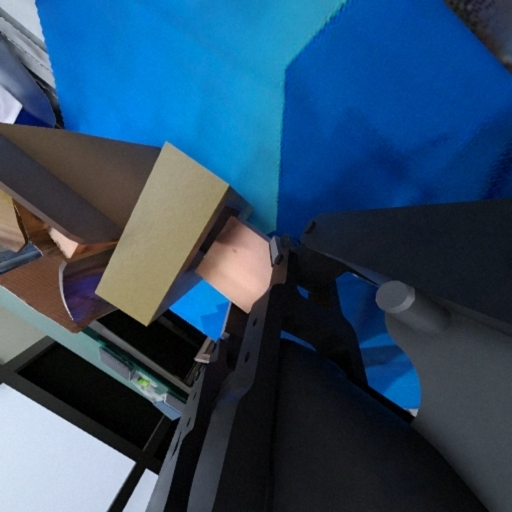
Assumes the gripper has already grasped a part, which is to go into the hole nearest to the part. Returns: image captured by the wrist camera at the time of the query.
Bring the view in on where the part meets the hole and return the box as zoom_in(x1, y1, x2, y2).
zoom_in(150, 170, 290, 310)
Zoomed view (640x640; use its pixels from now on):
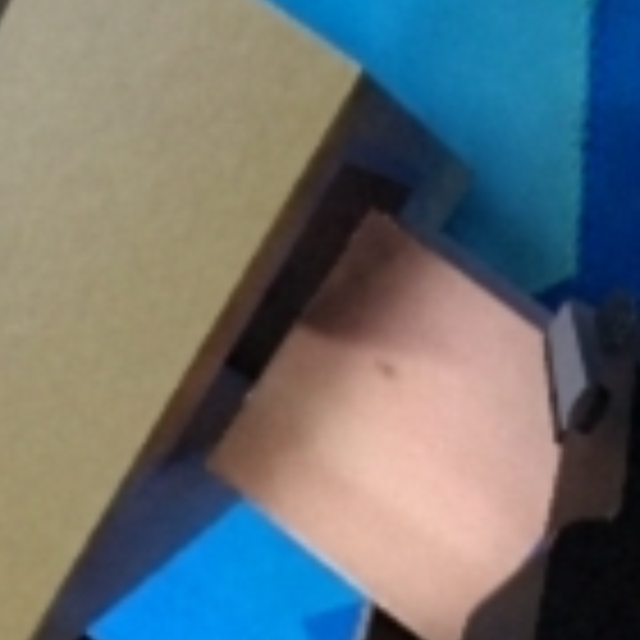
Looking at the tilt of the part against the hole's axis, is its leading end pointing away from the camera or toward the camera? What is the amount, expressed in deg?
5° away
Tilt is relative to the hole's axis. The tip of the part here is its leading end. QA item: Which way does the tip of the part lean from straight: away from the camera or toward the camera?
The tip leans 5° away from the camera.
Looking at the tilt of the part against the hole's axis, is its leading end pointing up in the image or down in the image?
Up
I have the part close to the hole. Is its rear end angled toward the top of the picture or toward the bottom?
Bottom
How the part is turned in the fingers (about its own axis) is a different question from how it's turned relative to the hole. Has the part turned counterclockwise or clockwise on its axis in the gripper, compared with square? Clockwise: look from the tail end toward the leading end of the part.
Clockwise
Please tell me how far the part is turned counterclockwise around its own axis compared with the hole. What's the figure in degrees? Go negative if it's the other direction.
-1
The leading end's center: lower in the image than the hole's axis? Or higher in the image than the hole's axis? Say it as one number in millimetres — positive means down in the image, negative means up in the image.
0
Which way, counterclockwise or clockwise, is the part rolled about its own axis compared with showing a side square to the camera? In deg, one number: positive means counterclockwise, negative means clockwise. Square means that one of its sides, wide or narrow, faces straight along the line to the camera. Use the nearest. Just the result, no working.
14
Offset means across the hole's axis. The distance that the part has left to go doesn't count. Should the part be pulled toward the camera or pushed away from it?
pulled
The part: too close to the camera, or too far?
Too far
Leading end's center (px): [339, 334]
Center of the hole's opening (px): [305, 309]
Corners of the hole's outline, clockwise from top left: [343, 160], [414, 188], [281, 401], [156, 475]
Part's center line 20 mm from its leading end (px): [426, 400]
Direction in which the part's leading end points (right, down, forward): [-0.80, -0.60, 0.06]
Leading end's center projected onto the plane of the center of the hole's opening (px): [315, 318]
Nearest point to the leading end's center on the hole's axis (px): [330, 327]
